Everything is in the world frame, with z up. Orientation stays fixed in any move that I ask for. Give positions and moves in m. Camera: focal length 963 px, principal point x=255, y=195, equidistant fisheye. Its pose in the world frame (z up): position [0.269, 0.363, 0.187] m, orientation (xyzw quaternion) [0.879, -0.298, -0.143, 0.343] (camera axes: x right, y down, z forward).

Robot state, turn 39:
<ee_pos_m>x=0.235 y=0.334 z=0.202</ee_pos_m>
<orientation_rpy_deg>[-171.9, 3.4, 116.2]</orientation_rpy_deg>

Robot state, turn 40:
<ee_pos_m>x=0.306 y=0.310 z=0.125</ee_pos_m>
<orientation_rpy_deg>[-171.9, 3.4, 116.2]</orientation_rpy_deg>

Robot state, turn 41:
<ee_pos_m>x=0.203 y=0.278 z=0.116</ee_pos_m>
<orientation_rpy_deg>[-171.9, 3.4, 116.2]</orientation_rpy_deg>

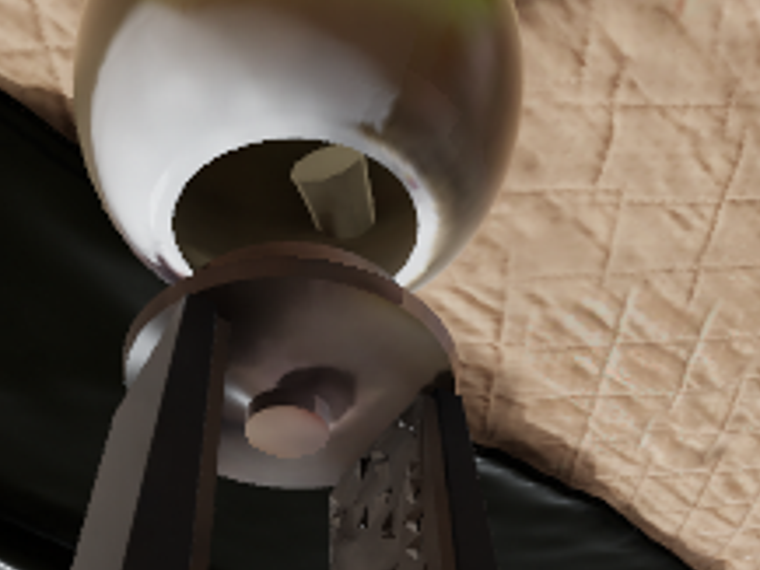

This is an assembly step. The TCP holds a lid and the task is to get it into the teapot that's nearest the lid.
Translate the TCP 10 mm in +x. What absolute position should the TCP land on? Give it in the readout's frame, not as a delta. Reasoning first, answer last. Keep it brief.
Now at x=0.203 y=0.278 z=0.116
Move by x=0.010 y=0.000 z=0.000
x: 0.203 + 0.010 = 0.213
y: 0.278 + 0.000 = 0.278
z: 0.116 + 0.000 = 0.116
Answer: x=0.213 y=0.278 z=0.116
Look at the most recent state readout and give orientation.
[-171.9, 3.4, 116.2]
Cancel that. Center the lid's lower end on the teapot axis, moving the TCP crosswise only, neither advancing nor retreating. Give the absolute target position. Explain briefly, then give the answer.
Now at x=0.203 y=0.278 z=0.116
Move by x=-0.002 y=-0.002 z=0.000
x: 0.203 - 0.002 = 0.201
y: 0.278 - 0.002 = 0.276
z: 0.116 + 0.000 = 0.116
Answer: x=0.201 y=0.276 z=0.116
